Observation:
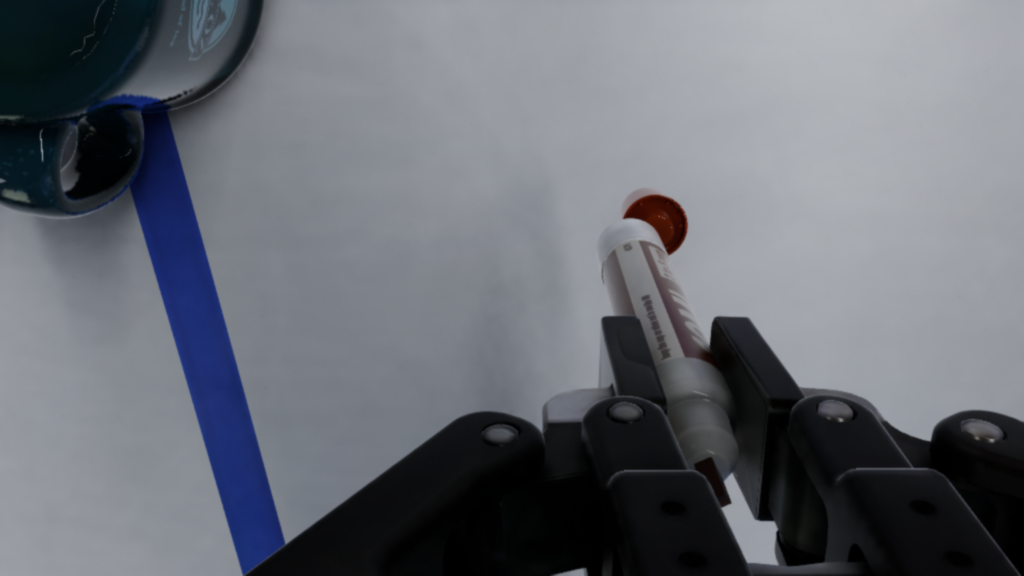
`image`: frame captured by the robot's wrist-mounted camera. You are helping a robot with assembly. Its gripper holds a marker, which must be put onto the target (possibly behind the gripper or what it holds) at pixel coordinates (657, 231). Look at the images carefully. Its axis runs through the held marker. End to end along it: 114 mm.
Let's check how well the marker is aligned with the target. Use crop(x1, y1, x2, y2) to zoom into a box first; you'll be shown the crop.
crop(560, 170, 720, 330)
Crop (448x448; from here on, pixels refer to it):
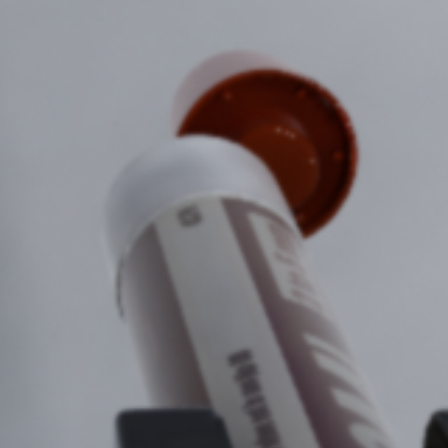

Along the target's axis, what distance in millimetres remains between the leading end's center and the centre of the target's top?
Hard to tell from nearly end-on: about 0 to 15 mm. A look from the side would help.

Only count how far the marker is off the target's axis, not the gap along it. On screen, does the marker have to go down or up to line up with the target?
Up

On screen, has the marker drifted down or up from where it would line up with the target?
Down
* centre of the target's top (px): [272, 172]
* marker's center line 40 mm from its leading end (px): [252, 389]
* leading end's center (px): [192, 221]
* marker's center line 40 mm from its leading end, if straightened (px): [240, 334]

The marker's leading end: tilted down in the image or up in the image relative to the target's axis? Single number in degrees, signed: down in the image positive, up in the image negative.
-6.8

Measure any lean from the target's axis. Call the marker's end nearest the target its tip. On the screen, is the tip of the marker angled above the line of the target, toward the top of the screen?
Yes

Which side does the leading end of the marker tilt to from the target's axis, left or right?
left
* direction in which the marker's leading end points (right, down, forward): [0.00, -0.38, 0.92]
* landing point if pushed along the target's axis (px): [189, 216]

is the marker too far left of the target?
yes
